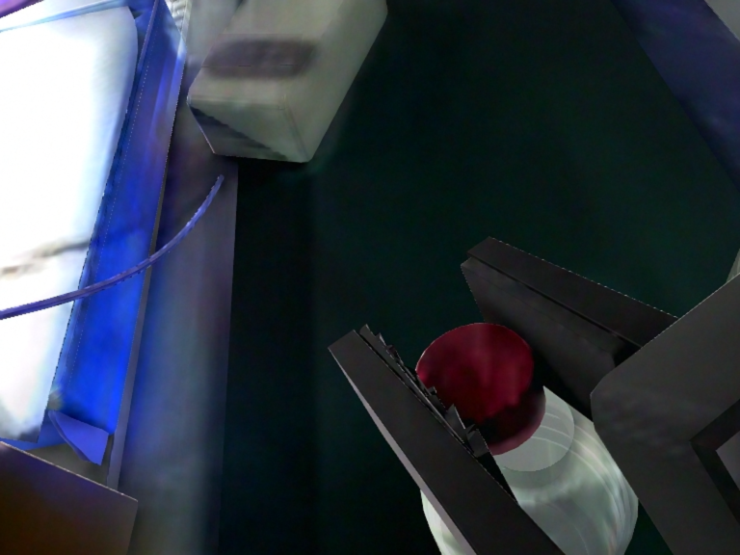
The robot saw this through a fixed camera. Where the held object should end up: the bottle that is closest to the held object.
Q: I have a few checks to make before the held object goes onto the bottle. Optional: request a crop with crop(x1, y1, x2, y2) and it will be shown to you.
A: crop(340, 285, 610, 555)
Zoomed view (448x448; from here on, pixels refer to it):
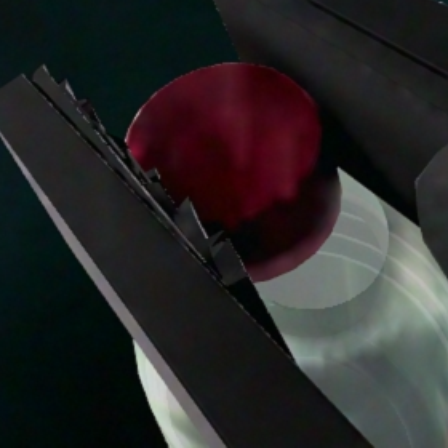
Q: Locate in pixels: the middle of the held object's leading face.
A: (243, 201)
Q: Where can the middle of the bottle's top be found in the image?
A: (304, 229)
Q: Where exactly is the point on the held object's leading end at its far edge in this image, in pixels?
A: (240, 124)
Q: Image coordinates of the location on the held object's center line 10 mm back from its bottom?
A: (226, 155)
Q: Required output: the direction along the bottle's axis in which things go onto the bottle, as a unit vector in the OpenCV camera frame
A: [0.21, 0.59, 0.78]
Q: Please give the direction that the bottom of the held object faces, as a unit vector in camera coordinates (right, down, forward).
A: [0.33, 0.70, 0.64]
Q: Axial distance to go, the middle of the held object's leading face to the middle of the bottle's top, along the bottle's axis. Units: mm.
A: 9.8 mm
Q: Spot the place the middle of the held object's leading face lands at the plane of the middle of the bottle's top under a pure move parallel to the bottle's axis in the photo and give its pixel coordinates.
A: (248, 231)
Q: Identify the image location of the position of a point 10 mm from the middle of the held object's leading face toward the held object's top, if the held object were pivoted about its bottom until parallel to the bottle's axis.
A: (238, 166)
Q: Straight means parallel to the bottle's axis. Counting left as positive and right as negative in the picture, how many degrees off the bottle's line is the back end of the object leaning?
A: 8°
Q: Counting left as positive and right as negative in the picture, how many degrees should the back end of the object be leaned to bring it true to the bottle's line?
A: -8°
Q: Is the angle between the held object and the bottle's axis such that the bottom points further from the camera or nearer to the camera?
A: nearer
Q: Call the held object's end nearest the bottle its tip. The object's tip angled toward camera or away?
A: toward
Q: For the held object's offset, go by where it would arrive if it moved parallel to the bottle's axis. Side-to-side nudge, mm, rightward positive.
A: 7.6 mm
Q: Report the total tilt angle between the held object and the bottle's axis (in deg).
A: 12°
